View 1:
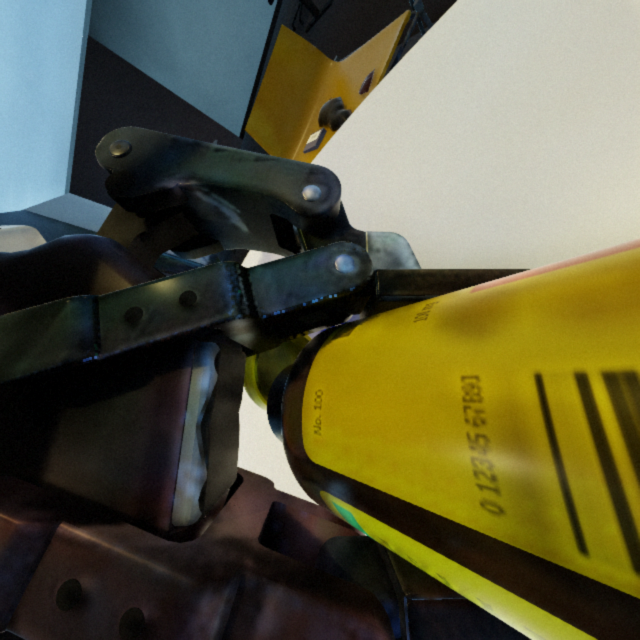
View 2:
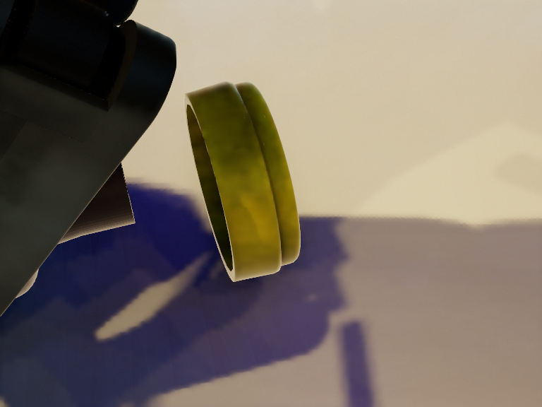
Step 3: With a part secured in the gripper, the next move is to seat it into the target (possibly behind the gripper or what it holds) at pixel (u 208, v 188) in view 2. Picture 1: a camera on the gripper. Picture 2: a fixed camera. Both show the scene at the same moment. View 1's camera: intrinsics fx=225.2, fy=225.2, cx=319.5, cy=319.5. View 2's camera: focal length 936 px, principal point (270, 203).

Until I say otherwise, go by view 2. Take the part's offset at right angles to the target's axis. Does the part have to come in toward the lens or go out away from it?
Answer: in
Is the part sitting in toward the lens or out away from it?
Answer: out
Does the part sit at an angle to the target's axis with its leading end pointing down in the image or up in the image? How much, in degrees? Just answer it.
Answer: 1° down
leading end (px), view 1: (303, 402)
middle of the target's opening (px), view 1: (292, 368)
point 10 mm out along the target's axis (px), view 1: (304, 366)
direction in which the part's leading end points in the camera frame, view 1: [-0.63, 0.22, 0.75]
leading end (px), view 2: (118, 151)
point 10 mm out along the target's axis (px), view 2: (160, 200)
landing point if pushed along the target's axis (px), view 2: (190, 133)
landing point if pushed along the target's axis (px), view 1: (282, 401)
